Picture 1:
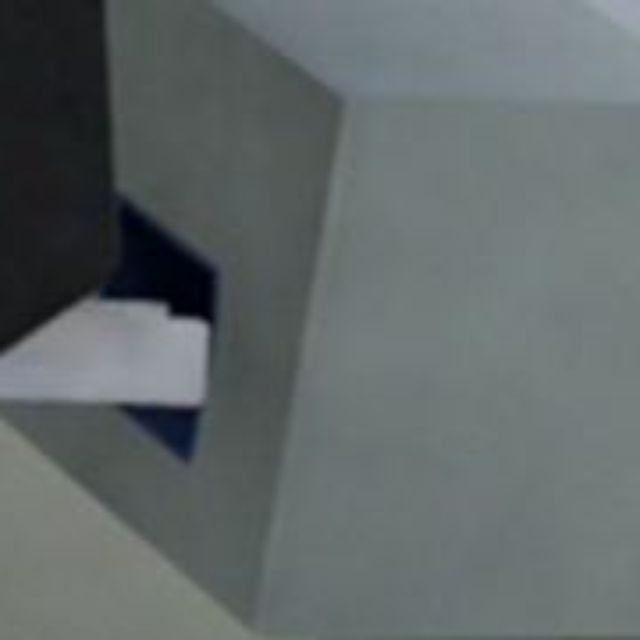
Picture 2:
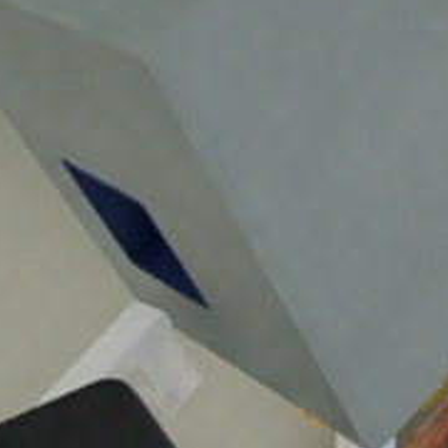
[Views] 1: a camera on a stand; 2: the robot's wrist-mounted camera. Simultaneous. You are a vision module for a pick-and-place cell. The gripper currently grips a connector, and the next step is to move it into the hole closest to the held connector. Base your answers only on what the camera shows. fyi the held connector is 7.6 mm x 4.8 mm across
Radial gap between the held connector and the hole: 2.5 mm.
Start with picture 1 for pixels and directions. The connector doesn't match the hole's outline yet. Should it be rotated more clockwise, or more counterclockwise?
It should be rotated more clockwise.

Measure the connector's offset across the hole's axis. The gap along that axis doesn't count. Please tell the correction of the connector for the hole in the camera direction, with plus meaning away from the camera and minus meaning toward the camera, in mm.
+9 mm

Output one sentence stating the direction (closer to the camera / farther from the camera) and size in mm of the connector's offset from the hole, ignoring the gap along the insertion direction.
The connector is 9 mm closer to the camera.

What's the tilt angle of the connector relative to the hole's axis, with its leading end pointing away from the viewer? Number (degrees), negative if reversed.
-1
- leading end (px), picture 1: (186, 354)
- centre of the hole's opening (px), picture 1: (153, 327)
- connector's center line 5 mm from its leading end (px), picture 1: (97, 351)
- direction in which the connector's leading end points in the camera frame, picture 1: [0.85, 0.06, 0.53]
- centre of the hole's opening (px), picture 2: (136, 236)
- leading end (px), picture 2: (175, 336)
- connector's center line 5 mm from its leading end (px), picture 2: (133, 380)
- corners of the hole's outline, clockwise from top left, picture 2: (63, 162), (142, 205), (208, 308), (132, 262)
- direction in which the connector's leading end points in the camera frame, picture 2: [0.68, -0.71, 0.17]
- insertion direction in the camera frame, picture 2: [0.68, -0.72, 0.15]
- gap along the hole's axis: 3 mm
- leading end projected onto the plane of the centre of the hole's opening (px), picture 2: (196, 313)
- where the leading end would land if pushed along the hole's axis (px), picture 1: (231, 354)
